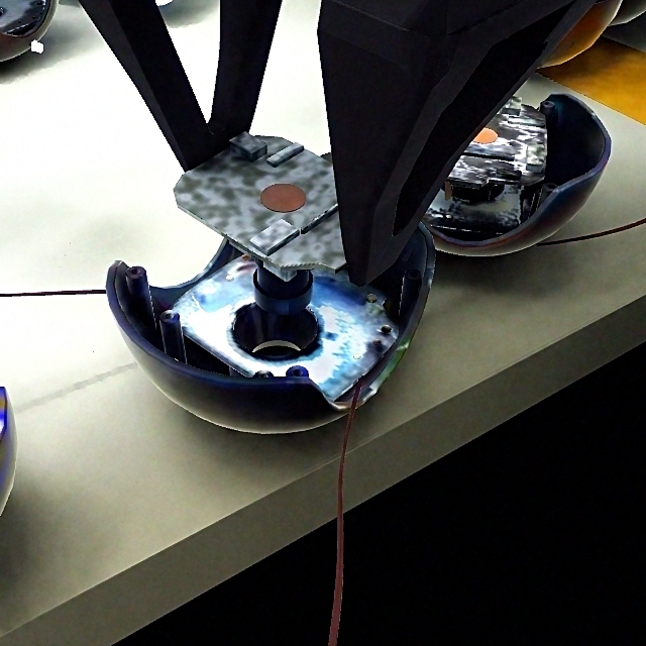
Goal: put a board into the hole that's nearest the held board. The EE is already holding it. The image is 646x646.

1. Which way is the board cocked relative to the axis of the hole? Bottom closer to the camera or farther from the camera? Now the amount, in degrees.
Farther, 4°
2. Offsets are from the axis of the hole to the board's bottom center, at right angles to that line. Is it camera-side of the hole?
No.
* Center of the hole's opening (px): (275, 325)
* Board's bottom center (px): (282, 294)
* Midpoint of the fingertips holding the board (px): (289, 225)
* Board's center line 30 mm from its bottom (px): (283, 208)
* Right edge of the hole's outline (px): (318, 324)
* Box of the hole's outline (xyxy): [233, 297, 317, 355]
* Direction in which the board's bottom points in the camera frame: [-0.04, 0.68, 0.74]
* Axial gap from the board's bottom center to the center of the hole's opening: 10.1 mm
